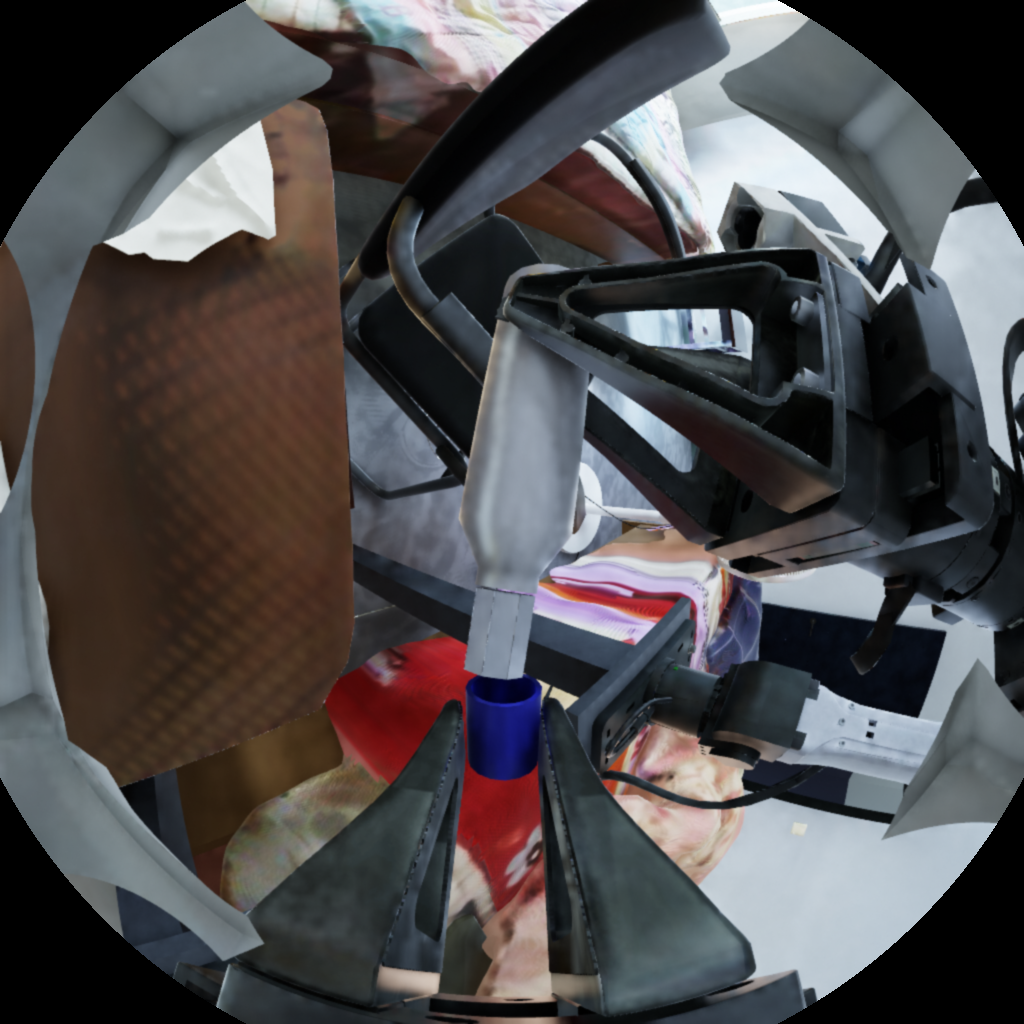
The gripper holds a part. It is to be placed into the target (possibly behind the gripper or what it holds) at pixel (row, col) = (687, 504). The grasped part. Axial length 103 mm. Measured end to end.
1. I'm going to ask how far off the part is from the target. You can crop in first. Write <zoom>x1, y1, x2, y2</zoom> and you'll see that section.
<zoom>310, 410, 670, 770</zoom>
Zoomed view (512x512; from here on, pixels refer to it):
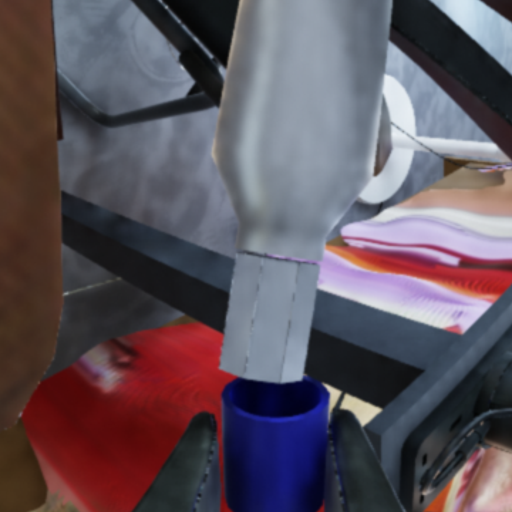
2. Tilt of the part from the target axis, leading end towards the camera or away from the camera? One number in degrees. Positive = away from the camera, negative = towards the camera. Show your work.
If it were straight, the part would be seen about 64° from end-on
It's seen about 77° from end-on
Its back end leans 77 - 64 = 13° away from the camera, so its leading end points towards the camera
So: -13
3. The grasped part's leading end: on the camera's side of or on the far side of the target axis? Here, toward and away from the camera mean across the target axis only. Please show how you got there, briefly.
Leading end at (259, 371), target at (276, 394)
Gap along the axis ≈ 5.8 mm
Pushed straight in, it lands at (259, 402)
Its miss has a component of 8.2 px towards the camera
Scale that way ≈ 2.9 px/mm
Offset = 8.2 / 2.9 = 2.8 mm
So: camera's side
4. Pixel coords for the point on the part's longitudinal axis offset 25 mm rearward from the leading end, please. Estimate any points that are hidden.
(283, 215)
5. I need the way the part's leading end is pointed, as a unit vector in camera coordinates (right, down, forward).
[-0.15, 0.97, -0.17]
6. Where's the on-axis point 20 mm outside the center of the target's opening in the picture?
(277, 281)
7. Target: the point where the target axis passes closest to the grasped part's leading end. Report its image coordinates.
(276, 363)
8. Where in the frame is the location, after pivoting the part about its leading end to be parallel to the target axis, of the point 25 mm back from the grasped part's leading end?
(260, 216)
